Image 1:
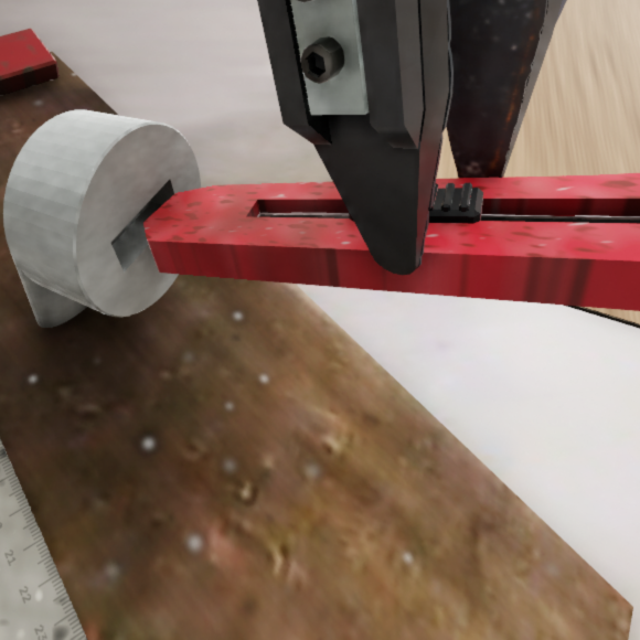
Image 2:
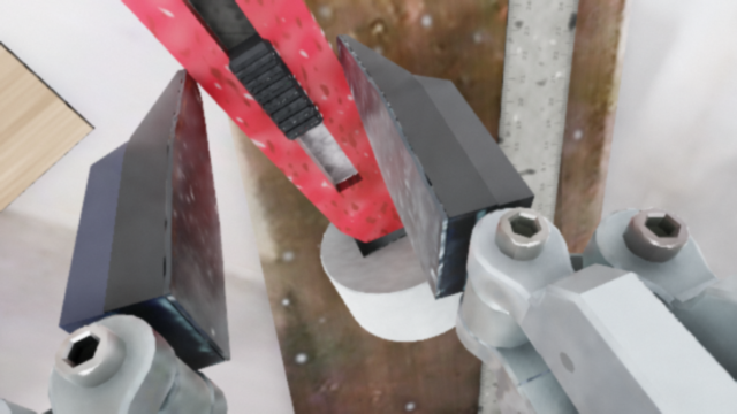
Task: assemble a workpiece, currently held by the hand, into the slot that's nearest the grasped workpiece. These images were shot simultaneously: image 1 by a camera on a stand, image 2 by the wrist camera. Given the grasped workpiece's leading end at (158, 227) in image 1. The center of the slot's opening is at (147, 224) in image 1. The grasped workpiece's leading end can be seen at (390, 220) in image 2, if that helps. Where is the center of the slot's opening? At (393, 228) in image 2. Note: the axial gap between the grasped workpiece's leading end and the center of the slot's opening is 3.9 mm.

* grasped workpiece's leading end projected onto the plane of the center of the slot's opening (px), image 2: (394, 228)
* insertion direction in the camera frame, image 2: [0.33, 0.71, 0.62]
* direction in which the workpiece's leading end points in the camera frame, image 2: [0.42, 0.55, 0.73]

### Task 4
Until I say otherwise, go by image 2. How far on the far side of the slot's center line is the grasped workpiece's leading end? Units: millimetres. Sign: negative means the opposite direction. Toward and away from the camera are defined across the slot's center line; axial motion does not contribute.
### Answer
-0.1
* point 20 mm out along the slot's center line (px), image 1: (207, 242)
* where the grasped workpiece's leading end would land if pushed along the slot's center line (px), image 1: (147, 224)
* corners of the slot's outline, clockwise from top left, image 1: (170, 178), (178, 209), (124, 272), (110, 242)

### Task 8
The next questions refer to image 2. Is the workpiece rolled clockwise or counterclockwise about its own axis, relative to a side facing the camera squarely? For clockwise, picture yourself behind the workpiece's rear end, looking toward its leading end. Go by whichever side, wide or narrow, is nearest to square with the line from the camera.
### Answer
clockwise

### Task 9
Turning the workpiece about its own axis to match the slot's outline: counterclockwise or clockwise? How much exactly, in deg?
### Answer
8° counterclockwise

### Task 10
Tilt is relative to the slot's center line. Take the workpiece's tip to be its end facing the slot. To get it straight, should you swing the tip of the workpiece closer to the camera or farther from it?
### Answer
closer
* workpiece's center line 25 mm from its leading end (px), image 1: (241, 230)

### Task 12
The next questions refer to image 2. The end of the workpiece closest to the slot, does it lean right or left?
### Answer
It leans right.

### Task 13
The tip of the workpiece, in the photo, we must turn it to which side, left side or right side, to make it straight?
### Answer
left
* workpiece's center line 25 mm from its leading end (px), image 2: (359, 176)
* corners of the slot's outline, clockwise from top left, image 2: (353, 237), (421, 201), (436, 219), (363, 257)

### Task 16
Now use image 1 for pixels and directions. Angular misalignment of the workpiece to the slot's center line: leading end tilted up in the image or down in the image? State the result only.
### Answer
down

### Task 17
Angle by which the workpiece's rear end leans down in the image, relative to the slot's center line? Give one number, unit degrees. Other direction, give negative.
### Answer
-12
